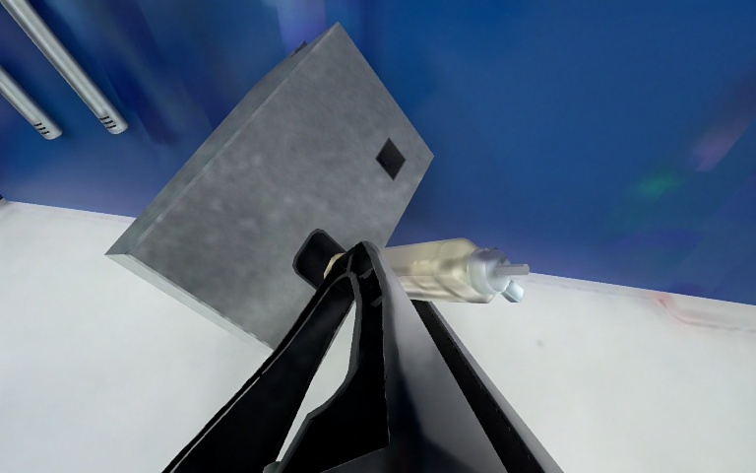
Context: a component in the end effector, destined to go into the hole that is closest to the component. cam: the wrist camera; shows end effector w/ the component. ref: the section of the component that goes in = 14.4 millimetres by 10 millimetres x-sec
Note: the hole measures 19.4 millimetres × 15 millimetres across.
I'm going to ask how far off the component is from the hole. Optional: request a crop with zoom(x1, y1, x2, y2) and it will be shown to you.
zoom(280, 150, 500, 370)
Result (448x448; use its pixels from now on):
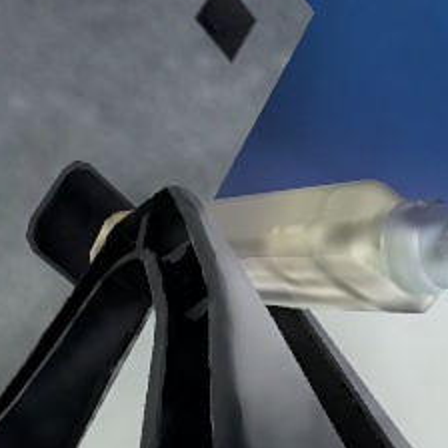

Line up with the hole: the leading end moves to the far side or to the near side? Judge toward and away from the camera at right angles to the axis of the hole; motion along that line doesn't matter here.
near side

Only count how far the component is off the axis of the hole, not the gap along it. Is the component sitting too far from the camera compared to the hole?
Yes

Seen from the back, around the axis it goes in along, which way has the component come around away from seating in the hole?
Counterclockwise

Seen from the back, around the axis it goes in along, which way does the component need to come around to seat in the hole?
Clockwise

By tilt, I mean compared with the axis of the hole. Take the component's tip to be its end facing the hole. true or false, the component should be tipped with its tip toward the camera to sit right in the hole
true

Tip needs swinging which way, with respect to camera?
Toward the camera.

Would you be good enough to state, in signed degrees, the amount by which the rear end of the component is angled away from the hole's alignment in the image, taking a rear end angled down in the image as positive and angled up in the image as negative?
-3°

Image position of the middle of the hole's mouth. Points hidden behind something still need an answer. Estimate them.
[94, 235]

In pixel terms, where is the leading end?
[128, 257]

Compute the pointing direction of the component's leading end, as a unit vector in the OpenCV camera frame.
[-0.59, 0.10, 0.80]

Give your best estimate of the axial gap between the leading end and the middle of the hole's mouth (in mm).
1 mm

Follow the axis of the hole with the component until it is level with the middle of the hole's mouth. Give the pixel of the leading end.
[124, 257]
